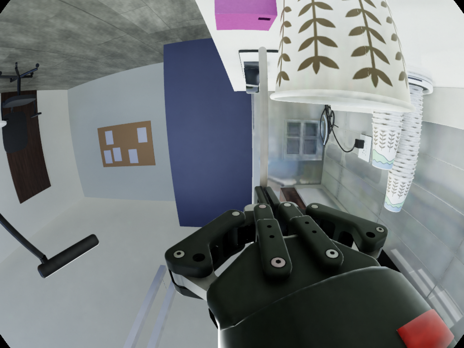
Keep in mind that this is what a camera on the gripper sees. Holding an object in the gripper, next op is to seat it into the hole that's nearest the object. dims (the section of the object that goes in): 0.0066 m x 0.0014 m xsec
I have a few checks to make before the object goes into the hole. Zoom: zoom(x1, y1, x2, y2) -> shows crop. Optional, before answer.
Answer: zoom(230, 0, 330, 100)
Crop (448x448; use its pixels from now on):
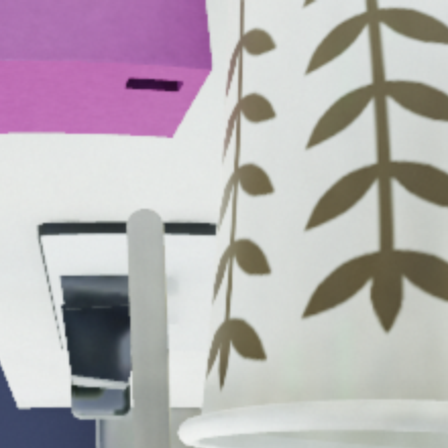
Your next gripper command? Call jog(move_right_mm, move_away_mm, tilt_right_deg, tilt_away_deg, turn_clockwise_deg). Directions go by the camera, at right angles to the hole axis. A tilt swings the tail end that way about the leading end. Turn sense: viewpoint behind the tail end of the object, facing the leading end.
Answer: jog(3.2, -1.9, 0, 0, 26)
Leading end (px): [144, 209]
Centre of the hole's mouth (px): [154, 84]
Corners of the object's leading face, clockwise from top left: [128, 209], [158, 207], [160, 209], [130, 211]
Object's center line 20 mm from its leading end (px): [148, 312]
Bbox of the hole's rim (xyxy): [124, 77, 184, 92]
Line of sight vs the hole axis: 63.3°
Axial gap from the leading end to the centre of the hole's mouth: 25.5 mm
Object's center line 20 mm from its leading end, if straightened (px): [148, 312]
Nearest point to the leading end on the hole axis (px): [162, 206]
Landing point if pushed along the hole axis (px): [136, 89]
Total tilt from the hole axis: 0.3°
